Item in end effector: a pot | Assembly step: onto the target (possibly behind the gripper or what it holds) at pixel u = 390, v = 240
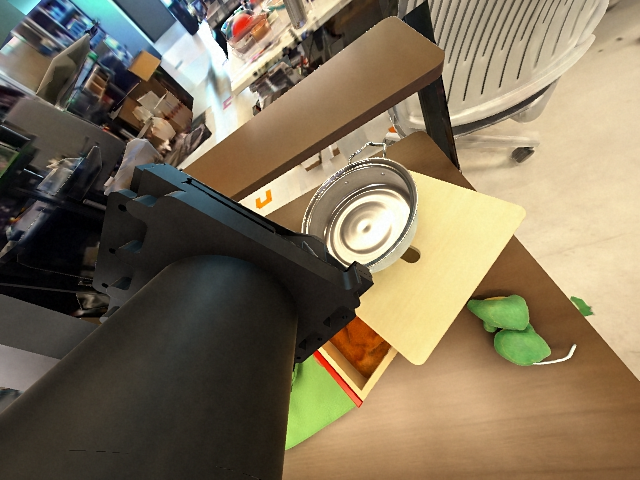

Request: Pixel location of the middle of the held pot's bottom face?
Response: (365, 227)

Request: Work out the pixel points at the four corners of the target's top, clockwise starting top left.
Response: (371, 157), (532, 208), (419, 370), (295, 262)

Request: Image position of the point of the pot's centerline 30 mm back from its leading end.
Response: (348, 211)

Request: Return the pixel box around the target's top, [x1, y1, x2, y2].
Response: [295, 157, 532, 370]

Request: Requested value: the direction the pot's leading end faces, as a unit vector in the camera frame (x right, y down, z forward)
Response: [0.61, 0.37, 0.71]

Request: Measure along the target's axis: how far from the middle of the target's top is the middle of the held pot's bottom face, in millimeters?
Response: Unclear at this size: roughly 11 to 31 mm. A closer look would help.

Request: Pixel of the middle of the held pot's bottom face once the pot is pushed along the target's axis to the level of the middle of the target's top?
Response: (370, 237)

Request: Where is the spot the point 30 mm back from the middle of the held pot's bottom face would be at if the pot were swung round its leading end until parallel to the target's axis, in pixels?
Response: (357, 213)

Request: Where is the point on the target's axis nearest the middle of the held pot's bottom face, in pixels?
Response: (387, 231)

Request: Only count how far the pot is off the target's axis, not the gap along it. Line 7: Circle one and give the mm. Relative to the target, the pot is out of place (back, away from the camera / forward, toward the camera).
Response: Back, away from the camera, 11.2 mm

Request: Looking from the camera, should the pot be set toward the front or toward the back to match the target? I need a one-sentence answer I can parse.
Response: It should be set toward the front.

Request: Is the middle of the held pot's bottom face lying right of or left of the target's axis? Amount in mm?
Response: left, 15.8 mm

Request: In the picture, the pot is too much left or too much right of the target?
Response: Too much left

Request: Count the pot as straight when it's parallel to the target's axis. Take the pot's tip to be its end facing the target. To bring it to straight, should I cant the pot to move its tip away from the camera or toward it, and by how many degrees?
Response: Tip away from the camera, 9°

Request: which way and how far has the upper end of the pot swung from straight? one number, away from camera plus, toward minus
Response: +9°

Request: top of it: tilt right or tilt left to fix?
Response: right

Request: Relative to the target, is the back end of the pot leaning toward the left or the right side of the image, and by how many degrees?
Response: Toward the left side, 11 degrees
